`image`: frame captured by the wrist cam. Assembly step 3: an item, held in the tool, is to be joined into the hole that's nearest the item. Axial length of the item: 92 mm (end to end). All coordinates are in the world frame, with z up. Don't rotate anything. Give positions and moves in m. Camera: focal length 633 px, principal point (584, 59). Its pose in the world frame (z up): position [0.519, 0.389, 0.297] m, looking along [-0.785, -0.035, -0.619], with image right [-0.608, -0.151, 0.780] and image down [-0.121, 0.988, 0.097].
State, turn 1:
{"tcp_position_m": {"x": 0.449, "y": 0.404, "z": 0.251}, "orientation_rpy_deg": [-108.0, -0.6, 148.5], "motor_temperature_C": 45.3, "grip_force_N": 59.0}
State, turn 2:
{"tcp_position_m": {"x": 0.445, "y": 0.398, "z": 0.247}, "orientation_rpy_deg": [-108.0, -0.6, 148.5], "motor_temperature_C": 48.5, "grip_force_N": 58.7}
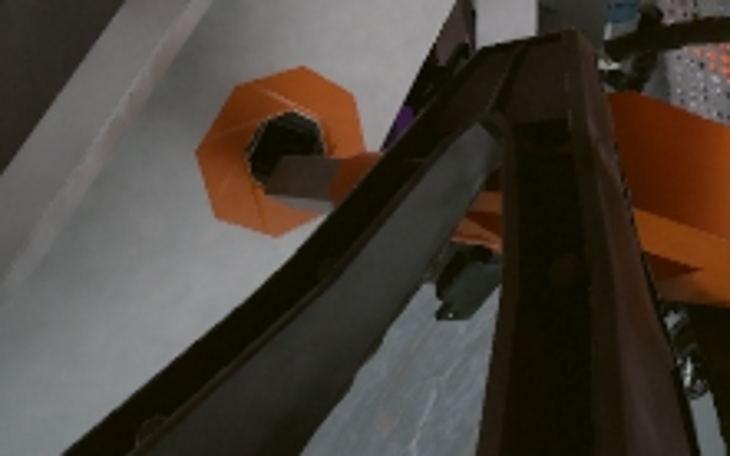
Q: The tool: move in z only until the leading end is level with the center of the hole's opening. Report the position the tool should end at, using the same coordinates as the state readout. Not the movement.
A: {"x": 0.445, "y": 0.398, "z": 0.242}

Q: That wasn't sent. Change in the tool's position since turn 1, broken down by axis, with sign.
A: {"x": -0.004, "y": -0.006, "z": -0.004}

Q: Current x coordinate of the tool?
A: 0.445 m

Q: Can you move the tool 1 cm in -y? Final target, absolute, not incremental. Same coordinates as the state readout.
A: {"x": 0.445, "y": 0.388, "z": 0.247}
